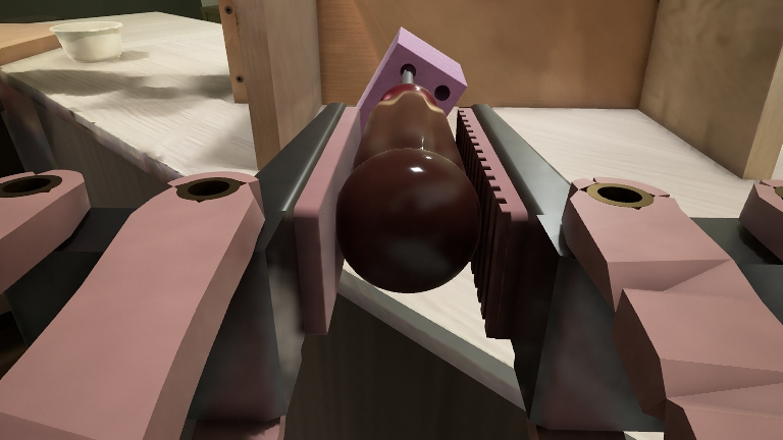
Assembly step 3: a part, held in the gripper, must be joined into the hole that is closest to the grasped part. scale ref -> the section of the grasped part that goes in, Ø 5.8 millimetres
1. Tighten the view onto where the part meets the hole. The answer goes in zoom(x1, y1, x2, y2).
zoom(380, 30, 490, 140)
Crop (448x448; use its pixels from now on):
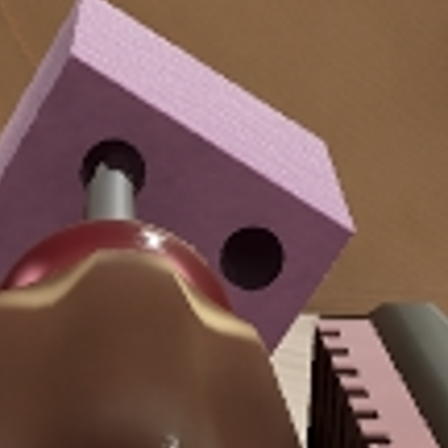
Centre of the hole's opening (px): x=113, y=172
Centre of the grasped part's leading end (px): x=109, y=184
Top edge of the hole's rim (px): x=113, y=138
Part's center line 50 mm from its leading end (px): x=110, y=245
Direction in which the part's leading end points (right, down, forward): [0.03, -0.41, 0.91]
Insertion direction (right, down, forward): [0.05, -0.51, 0.86]
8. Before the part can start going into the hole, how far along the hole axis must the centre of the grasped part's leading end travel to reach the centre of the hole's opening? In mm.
Unclear when looking along the axis: probably 0 to 18 mm. A side view would settle it.
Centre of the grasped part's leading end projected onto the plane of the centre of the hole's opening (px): x=111, y=158
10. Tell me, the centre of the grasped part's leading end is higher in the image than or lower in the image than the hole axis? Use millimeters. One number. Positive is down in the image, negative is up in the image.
-1.9
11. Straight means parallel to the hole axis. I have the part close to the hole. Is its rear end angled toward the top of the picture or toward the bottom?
Top
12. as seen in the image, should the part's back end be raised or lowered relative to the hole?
it should be lowered.
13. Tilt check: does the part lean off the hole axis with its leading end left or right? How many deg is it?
Left, 1 deg
